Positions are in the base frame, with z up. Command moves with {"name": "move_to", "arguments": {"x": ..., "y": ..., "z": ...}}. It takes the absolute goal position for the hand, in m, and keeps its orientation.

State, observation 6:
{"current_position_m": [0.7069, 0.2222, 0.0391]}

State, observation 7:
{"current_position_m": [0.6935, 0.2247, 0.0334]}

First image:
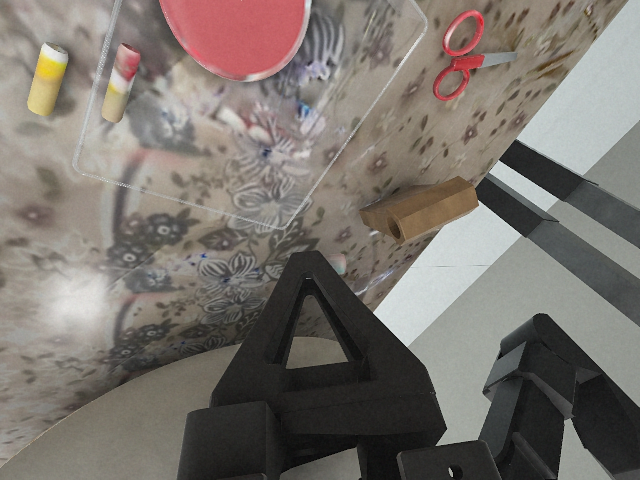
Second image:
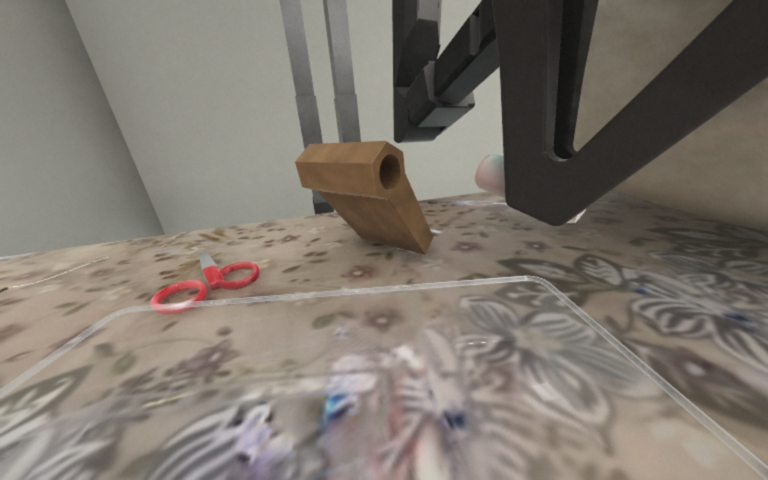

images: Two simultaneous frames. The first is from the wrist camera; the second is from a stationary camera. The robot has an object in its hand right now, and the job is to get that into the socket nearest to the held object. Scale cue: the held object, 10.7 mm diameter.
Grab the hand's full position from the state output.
[0.6935, 0.2247, 0.0334]
